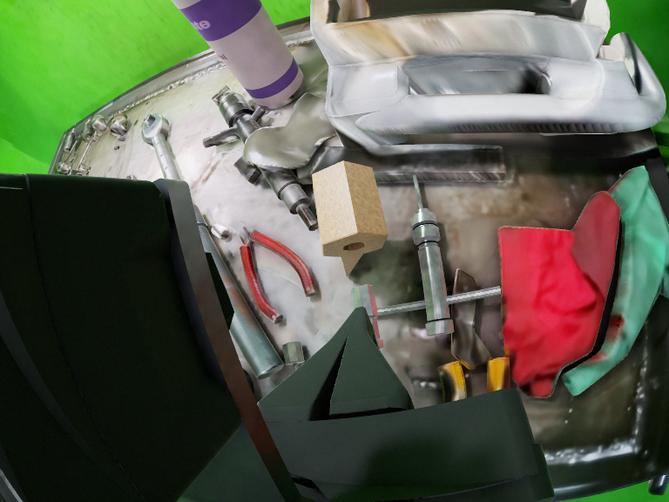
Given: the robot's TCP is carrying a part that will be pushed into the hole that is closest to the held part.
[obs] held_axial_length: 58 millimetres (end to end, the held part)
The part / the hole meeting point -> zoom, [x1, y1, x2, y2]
[310, 220, 420, 330]
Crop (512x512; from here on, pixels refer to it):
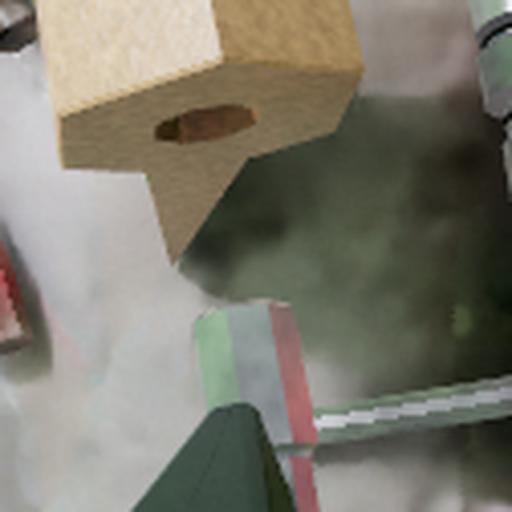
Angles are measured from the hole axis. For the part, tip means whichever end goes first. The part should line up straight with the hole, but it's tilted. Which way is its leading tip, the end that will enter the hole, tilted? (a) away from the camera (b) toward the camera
a
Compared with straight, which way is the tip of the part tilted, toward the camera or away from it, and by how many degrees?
Away from the camera, 4°
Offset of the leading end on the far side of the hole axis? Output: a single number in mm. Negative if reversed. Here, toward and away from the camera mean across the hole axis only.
-3.8
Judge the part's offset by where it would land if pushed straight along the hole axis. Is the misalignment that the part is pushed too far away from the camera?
No
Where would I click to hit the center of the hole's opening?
[206, 124]
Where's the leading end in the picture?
[240, 313]
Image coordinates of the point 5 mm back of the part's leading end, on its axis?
[247, 355]
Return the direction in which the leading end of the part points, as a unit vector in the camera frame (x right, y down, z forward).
[-0.14, -0.91, 0.38]
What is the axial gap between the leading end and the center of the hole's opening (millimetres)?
24.5 mm
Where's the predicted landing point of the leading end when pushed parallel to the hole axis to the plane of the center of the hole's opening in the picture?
[204, 115]
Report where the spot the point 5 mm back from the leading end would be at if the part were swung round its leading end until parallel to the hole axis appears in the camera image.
[248, 356]
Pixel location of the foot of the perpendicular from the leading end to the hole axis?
[242, 319]
